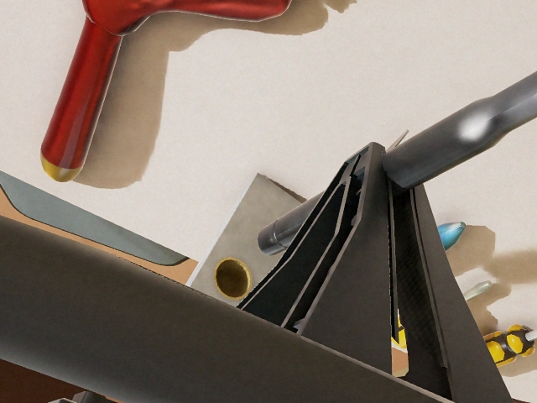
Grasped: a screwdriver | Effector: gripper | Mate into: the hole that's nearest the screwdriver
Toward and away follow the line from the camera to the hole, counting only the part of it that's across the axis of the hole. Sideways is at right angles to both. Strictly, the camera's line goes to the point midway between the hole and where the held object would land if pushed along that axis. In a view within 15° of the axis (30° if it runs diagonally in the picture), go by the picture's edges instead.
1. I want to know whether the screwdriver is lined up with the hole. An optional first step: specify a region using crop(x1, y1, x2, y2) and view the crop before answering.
crop(190, 190, 340, 340)
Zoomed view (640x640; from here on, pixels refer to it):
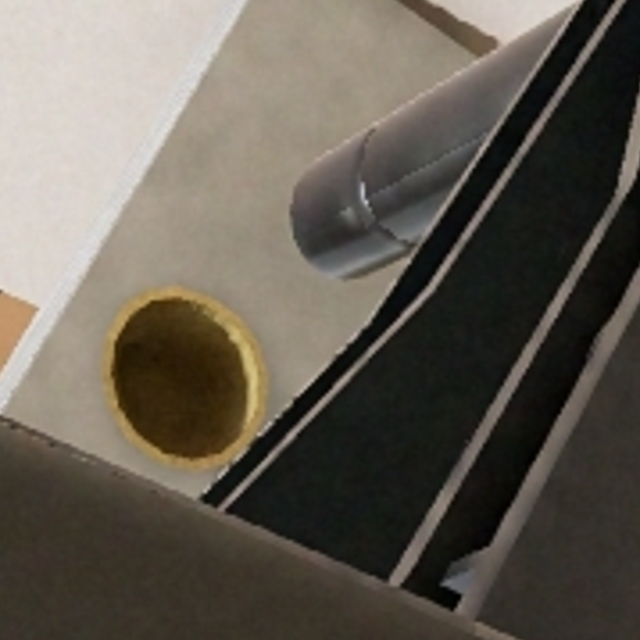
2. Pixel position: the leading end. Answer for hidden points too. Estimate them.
(339, 218)
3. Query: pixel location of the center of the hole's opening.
(185, 377)
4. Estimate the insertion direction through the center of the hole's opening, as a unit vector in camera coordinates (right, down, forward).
[-0.45, 0.49, 0.75]
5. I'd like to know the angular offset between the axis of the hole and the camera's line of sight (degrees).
34°
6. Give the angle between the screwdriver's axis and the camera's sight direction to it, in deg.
30°
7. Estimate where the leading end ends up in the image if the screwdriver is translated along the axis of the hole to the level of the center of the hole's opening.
(198, 353)
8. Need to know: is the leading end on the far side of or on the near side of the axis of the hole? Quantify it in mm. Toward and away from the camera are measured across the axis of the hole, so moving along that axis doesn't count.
Far side, 2.8 mm
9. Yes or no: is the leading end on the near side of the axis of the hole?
No
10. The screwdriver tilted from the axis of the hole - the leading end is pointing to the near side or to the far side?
Far side
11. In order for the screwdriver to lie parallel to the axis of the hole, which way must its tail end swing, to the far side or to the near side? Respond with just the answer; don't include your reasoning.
Far side
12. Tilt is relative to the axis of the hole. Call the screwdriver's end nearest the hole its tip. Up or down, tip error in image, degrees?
Up 8°
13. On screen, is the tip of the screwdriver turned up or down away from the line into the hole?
up
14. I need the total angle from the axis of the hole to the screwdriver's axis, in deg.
12°
